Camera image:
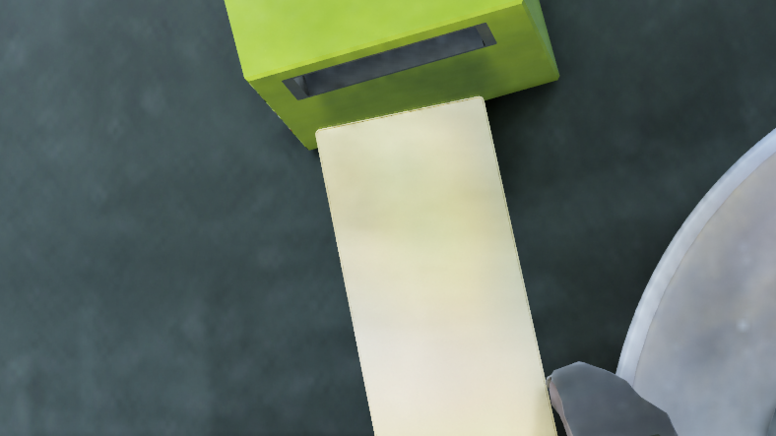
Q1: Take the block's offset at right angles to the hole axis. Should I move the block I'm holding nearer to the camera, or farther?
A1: I should move it farther.
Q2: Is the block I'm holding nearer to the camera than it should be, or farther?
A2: It's nearer than it should be.
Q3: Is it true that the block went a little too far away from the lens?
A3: No
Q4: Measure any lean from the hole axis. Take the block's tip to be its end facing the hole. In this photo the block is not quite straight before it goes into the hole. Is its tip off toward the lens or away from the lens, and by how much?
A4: Away from the lens, 13°
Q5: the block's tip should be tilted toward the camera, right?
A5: yes
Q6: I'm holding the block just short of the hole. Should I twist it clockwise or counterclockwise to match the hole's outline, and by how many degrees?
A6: Counterclockwise, 6 degrees.
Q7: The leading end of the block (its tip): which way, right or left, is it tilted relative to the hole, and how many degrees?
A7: Right, 3°
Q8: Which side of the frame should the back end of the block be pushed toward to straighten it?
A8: Right
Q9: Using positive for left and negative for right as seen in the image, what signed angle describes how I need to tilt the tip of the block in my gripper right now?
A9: 3°
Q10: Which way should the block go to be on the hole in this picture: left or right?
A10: right
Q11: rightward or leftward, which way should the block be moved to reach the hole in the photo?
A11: rightward
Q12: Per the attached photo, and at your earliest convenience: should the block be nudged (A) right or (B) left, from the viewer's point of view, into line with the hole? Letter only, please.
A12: A
